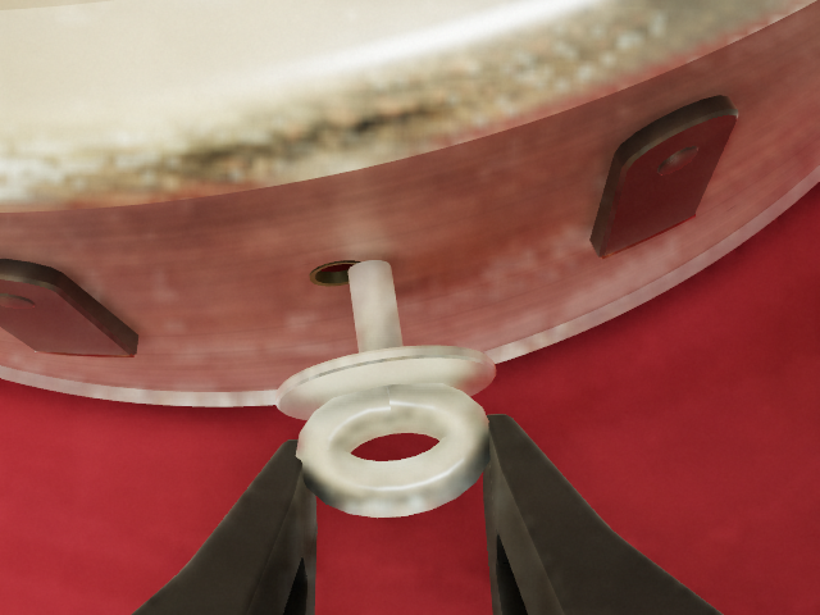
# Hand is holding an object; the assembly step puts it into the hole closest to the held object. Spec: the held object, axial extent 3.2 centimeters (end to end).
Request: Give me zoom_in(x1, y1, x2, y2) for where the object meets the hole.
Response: zoom_in(200, 180, 550, 530)
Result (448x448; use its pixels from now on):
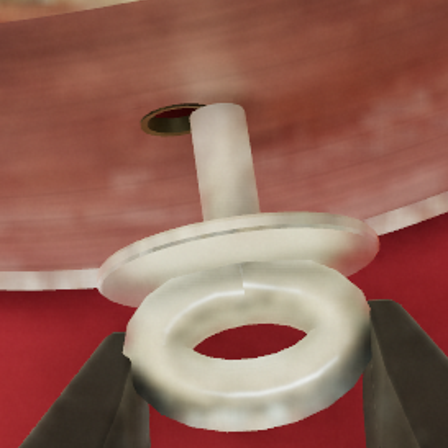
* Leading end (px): (217, 114)
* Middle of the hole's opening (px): (178, 122)
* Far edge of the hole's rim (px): (180, 133)
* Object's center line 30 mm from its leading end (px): (260, 411)
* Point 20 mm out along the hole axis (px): (207, 308)
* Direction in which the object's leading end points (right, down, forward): [-0.15, -0.93, 0.34]
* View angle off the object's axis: 67°
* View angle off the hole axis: 68°
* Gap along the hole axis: 1.3 mm
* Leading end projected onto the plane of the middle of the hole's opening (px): (215, 102)

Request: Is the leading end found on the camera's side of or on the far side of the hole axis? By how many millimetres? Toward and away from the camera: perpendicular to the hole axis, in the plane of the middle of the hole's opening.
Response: Camera's side, 3.8 mm

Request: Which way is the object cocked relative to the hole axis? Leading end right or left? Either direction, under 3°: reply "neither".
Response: neither

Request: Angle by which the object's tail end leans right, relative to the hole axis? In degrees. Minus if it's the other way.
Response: -1

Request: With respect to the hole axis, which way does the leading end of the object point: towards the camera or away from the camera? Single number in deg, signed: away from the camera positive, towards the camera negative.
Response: 1

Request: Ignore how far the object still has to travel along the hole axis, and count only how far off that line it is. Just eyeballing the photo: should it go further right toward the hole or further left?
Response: It should go further left.

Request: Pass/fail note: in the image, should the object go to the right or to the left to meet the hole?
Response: To the left
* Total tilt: 1°
